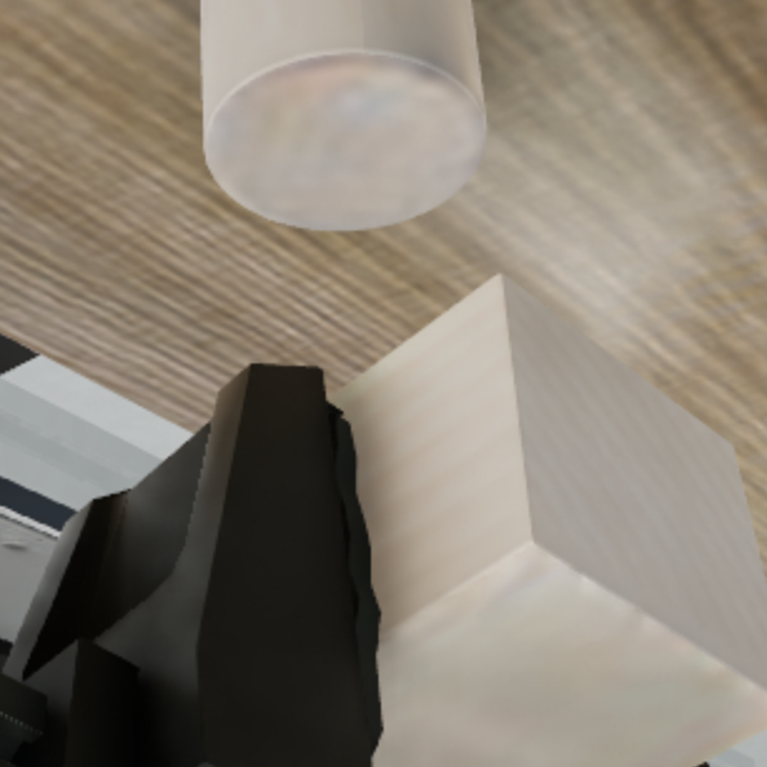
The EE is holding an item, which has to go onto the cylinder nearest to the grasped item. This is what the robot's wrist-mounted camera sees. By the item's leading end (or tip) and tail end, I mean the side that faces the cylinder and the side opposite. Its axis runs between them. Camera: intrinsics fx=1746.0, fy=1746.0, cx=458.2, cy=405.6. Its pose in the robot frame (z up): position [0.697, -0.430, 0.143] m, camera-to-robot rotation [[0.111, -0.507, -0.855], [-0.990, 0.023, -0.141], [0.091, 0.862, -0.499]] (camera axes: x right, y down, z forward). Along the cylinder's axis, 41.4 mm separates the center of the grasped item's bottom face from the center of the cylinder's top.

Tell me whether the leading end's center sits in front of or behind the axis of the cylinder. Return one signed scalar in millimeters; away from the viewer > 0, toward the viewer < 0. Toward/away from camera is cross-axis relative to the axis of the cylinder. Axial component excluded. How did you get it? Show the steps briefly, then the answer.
Leading end at (368, 533), cylinder at (347, 150)
Gap along the axis ≈ 41.4 mm
Pushed straight on, it lands at (342, 173)
Its miss has a component of 23.0 px away from the viewer
Scale that way ≈ 6.09 px/mm
Offset = 23.0 / 6.09 = 3.8 mm
Answer: 3.8
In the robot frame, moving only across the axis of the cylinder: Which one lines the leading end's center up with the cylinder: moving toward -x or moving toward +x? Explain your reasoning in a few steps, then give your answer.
Move to the right ≈ 0.7 mm, along [0.10, -0.99, 0.00]
Move away from the viewer ≈ -3.8 mm, along [-0.99, -0.10, 0.00]
x: 0.7 × 0.1 + -3.8 × -0.99 = 3.8 mm
Answer: +x
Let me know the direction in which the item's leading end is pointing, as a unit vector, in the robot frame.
[-0.25, -0.08, -0.97]
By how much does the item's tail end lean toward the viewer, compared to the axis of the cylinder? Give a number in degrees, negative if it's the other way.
15
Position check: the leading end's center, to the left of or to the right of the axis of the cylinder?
Left
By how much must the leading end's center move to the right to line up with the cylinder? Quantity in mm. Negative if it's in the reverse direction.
0.7
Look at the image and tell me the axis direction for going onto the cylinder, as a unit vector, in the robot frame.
[0.00, 0.00, -1.00]
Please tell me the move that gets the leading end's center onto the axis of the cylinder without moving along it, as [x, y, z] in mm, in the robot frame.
[3.8, -0.3, 0.0]
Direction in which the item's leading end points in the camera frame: [-0.04, -0.71, 0.71]
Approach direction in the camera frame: [-0.09, -0.86, 0.50]
